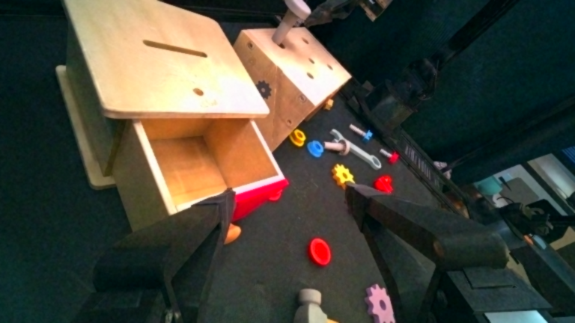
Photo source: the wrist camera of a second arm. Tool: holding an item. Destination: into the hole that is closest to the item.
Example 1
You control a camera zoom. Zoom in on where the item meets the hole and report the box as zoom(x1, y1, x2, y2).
zoom(220, 0, 320, 100)
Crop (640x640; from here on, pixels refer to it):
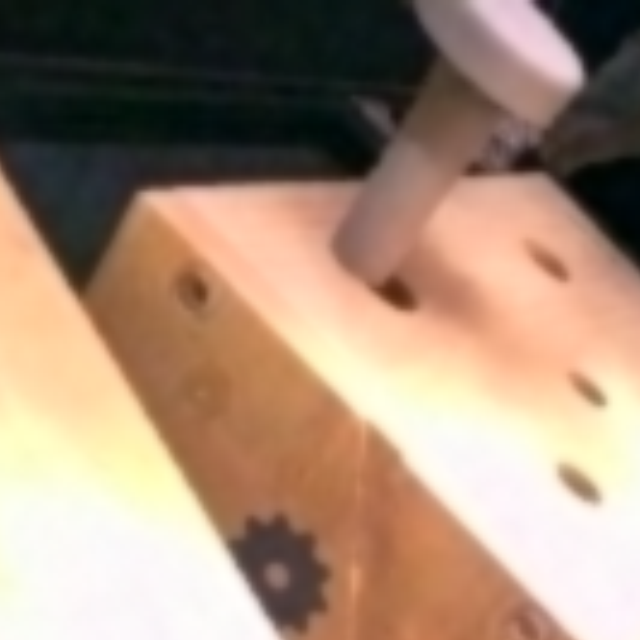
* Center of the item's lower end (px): (356, 263)
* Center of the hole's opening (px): (385, 284)
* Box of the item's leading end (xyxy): [328, 239, 383, 287]
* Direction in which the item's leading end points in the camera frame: [-0.58, 0.53, 0.62]
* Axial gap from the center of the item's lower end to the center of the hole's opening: 0.08 cm
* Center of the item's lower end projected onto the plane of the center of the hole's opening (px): (354, 266)
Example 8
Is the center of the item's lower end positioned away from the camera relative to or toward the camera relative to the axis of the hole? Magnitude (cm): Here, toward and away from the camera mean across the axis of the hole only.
Unclear from this view: somewhere between 1.20 cm toward and 0.10 cm away. A closer look or another angle would help.
